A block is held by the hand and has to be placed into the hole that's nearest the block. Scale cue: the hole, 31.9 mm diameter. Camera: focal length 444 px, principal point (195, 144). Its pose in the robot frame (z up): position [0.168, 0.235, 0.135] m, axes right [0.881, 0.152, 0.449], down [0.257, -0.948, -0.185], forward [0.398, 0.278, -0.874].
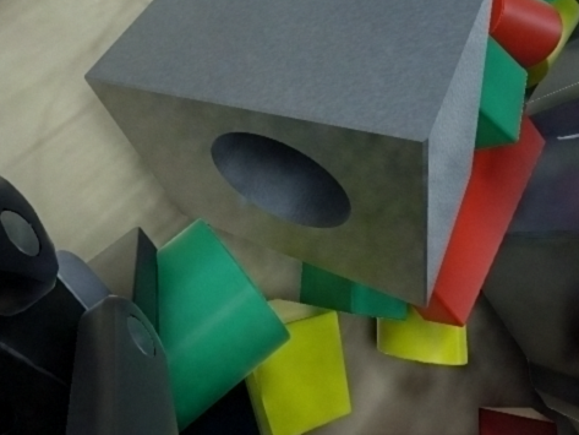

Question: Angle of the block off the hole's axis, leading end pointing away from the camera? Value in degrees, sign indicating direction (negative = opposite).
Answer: -13

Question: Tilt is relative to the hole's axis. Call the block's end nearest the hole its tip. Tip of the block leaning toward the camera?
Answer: Yes

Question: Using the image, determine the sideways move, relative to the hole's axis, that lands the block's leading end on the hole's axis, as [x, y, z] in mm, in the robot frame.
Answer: [-6.3, 3.0, 5.8]

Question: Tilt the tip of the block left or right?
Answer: Left

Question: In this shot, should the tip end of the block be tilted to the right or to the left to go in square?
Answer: It should be tilted to the left.

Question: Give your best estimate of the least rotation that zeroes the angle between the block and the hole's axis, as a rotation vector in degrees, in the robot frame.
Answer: [-20, 9, 13]

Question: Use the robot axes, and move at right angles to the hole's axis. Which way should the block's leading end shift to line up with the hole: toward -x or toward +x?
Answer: -x

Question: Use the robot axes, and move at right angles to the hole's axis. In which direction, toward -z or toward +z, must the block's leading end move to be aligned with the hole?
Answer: +z

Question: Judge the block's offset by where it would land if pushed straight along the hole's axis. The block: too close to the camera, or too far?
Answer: Too far

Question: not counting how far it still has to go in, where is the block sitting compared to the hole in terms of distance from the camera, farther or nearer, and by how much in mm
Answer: farther, 8.4 mm
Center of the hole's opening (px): (276, 183)
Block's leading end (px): (244, 274)
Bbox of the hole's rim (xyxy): [211, 132, 350, 228]
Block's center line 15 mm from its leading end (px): (187, 320)
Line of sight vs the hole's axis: 64 degrees
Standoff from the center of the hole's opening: 18.1 mm
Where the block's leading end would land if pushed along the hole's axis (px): (281, 204)
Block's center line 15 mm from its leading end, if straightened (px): (208, 341)
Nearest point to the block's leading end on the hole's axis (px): (235, 256)
